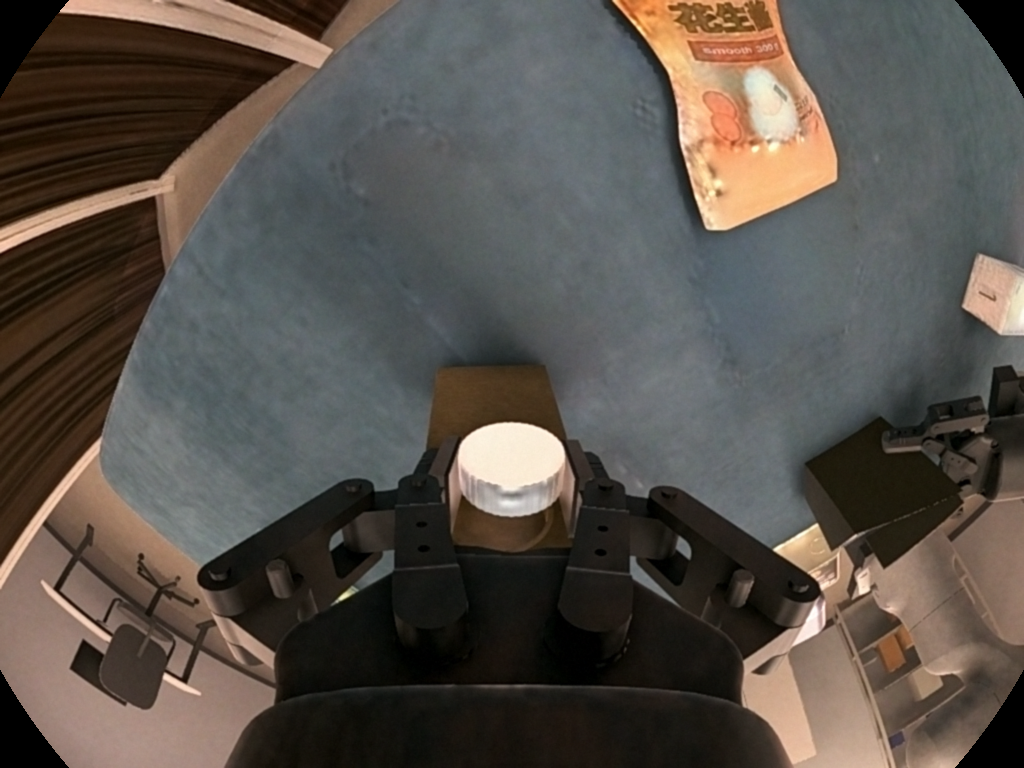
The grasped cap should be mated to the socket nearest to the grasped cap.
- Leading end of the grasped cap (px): (511, 480)
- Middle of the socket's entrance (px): (497, 509)
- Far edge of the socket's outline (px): (497, 473)
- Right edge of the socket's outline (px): (548, 509)
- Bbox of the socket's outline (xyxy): [446, 473, 548, 551]
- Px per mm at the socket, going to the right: 2.6
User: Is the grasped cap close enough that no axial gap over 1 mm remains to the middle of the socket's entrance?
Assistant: No
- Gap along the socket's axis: 12 mm
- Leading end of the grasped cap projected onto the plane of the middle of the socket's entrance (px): (510, 500)
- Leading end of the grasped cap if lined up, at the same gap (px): (496, 488)
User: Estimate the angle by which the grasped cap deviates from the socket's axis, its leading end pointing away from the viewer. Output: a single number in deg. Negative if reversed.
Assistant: -5
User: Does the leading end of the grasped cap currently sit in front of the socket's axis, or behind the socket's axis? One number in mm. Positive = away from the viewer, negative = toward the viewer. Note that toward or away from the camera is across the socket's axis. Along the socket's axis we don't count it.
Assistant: 5
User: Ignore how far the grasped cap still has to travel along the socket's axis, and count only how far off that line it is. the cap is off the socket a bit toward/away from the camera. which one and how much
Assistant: away, 5 mm
